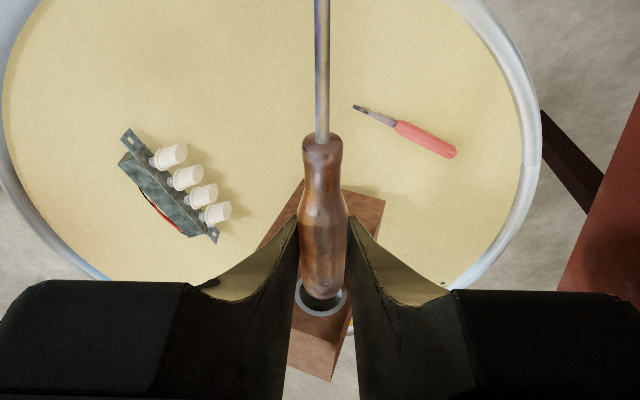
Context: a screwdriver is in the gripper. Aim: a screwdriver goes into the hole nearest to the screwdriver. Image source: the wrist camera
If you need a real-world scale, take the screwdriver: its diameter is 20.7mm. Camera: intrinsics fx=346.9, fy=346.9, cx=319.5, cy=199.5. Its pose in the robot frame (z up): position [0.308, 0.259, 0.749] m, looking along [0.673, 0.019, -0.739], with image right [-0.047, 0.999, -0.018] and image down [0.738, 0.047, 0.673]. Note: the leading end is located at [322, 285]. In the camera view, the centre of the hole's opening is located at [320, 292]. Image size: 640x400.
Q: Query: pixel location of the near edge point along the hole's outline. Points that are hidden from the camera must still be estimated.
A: [318, 311]
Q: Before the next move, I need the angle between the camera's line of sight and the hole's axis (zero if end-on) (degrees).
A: 32.9°
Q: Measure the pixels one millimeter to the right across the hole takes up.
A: 2.0
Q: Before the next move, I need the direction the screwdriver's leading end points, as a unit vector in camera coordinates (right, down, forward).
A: [0.01, 0.75, 0.67]
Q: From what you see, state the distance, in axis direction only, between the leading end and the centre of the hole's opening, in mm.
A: 3.0 mm
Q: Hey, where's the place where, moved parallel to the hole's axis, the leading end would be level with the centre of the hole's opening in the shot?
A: [322, 288]
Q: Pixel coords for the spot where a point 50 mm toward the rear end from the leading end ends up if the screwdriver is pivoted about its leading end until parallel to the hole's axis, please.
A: [329, 214]
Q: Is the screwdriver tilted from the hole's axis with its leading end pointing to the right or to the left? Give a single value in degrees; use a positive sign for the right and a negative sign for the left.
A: 3.1
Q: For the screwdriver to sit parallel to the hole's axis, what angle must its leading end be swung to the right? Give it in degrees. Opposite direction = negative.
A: -3.1
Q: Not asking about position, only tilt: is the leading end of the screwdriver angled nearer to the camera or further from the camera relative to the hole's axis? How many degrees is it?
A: nearer, 0.4°
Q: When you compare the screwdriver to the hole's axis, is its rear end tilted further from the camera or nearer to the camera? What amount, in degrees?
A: further, 0.4°
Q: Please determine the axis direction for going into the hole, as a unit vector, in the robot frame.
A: [1.00, 0.00, 0.00]
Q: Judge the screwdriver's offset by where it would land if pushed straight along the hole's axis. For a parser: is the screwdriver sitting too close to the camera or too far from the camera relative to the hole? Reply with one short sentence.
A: It is too far from the camera.
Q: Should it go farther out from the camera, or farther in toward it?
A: Farther in toward the camera, 2.2 mm.
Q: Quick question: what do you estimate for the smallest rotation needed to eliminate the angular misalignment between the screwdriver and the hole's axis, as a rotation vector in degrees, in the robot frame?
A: [0, 1, -3]
